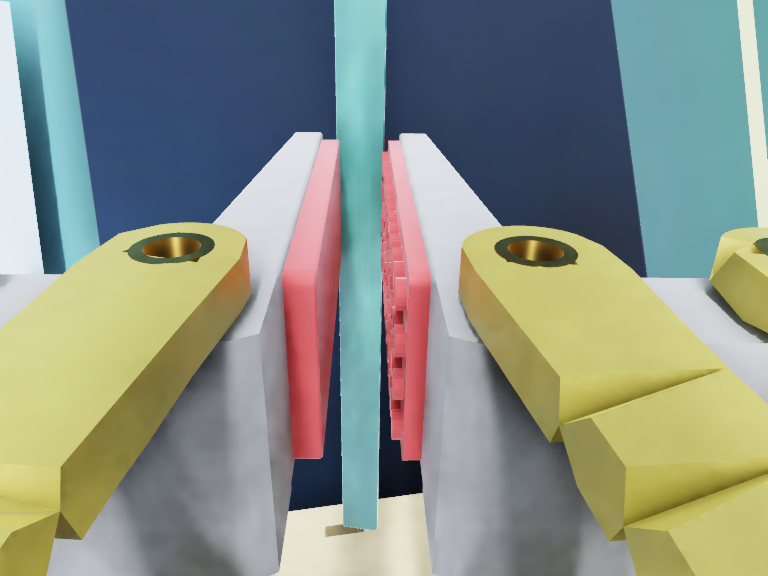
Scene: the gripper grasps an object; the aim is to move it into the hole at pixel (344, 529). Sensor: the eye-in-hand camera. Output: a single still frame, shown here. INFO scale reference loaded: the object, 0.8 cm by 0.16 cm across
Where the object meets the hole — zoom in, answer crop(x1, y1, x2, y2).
crop(240, 366, 450, 576)
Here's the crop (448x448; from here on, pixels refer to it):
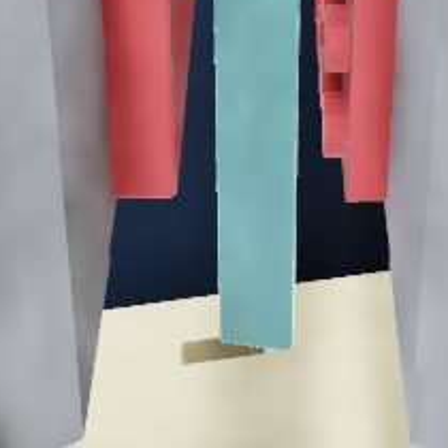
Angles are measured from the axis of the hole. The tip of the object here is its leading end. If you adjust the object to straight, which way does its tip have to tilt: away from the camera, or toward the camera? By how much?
Toward the camera, 8 degrees
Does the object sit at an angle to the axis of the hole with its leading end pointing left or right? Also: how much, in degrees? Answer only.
left, 7°
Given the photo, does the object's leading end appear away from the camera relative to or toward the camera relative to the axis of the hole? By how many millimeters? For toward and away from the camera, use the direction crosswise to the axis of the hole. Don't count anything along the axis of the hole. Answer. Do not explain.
toward, 15 mm
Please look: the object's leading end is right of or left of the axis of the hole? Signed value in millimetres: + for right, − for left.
4
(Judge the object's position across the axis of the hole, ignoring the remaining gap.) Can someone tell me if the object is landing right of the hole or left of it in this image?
It's landing right of it.
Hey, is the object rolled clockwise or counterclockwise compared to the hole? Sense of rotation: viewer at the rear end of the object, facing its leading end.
clockwise
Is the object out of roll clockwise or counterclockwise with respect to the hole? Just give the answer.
clockwise
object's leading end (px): (256, 341)
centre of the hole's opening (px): (222, 348)
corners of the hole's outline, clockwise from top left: (181, 342), (264, 331), (264, 353), (180, 365)
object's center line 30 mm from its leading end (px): (256, 122)
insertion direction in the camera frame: [0.13, 0.94, 0.33]
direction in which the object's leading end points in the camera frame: [-0.02, 0.90, 0.44]
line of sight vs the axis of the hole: 50°
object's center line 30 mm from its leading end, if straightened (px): (215, 104)
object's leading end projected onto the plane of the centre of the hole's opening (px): (272, 431)
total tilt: 11°
